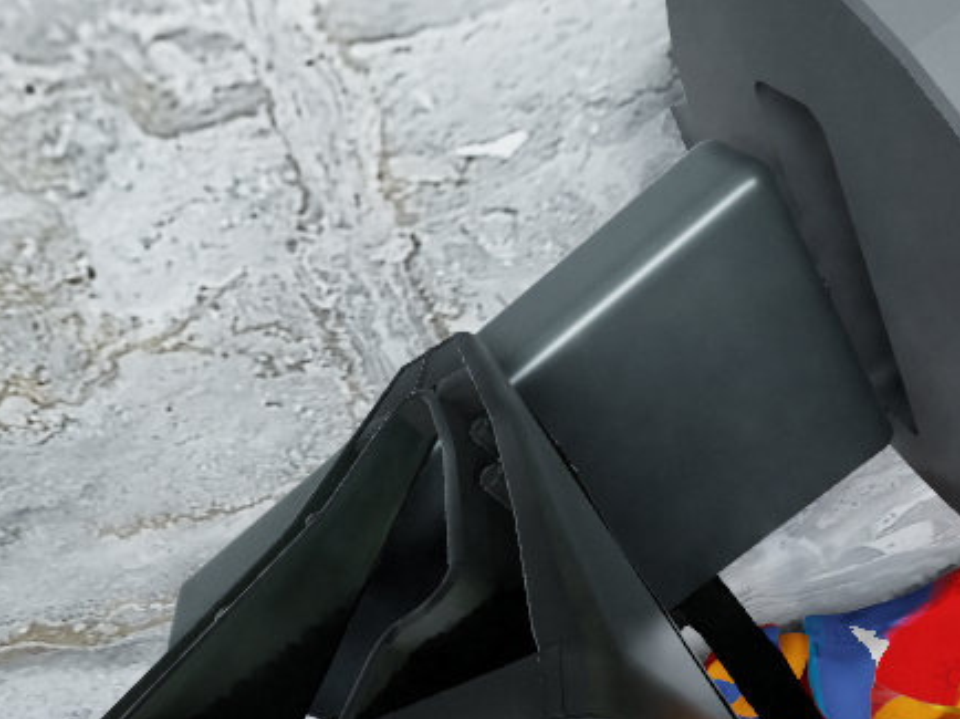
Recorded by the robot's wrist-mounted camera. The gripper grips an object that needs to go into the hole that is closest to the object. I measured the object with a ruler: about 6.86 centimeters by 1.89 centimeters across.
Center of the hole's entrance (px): (847, 285)
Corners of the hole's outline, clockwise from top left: (748, 74), (818, 111), (922, 443), (864, 385)
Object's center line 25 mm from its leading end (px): (706, 393)
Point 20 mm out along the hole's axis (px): (743, 353)
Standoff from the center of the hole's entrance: 3.8 mm
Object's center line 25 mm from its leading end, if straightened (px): (698, 382)
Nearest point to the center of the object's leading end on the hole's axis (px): (827, 298)

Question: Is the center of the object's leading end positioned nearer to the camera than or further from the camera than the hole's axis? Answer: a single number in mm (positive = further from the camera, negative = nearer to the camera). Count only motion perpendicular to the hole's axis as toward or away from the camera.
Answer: +5.9

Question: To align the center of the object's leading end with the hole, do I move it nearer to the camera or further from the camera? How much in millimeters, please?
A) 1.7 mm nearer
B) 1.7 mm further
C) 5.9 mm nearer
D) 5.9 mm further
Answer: C

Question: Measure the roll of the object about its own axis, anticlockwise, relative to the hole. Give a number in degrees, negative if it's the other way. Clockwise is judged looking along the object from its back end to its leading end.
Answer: +1.4

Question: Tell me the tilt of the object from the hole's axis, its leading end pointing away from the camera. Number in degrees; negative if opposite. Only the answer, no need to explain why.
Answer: +1.5

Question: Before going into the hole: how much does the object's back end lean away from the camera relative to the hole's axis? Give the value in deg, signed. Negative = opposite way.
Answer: -1.5
